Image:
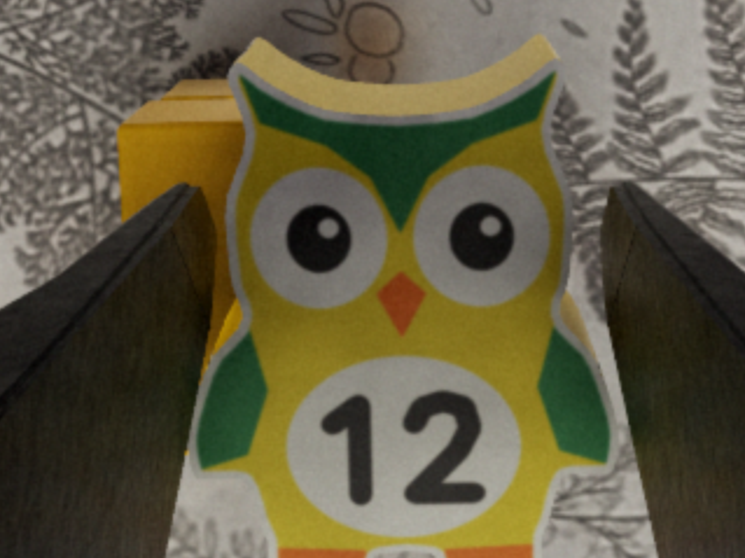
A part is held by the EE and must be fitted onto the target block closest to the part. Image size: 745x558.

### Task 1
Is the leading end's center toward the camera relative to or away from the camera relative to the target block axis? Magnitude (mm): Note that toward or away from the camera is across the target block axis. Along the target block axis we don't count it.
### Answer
toward, 6 mm
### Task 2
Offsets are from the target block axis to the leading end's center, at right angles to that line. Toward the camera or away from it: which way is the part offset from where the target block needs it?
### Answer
Toward
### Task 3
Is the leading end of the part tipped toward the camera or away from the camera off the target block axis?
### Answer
toward
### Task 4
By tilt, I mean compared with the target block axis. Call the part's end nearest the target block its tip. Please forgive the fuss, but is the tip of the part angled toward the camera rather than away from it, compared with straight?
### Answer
Yes
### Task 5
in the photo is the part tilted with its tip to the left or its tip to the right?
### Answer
right
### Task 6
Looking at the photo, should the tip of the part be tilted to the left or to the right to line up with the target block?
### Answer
To the left.
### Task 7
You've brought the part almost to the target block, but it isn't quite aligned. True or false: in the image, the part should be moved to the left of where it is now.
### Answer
True
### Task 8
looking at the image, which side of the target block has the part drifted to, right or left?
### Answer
right
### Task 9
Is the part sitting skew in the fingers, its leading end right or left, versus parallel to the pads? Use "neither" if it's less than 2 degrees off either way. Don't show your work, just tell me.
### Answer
neither
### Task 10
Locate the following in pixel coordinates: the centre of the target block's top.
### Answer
(216, 291)
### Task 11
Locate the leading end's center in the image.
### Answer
(403, 279)
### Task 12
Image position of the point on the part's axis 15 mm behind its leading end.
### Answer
(401, 322)
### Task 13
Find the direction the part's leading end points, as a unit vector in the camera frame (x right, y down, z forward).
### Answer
[-0.01, -0.21, 0.98]
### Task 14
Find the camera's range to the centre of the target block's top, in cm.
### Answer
17.5 cm
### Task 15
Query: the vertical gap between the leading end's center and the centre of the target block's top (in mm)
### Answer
7 mm
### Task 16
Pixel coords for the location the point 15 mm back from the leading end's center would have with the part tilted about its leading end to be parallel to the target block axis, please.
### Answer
(409, 313)
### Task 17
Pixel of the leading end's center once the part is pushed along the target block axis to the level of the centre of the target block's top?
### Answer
(400, 265)
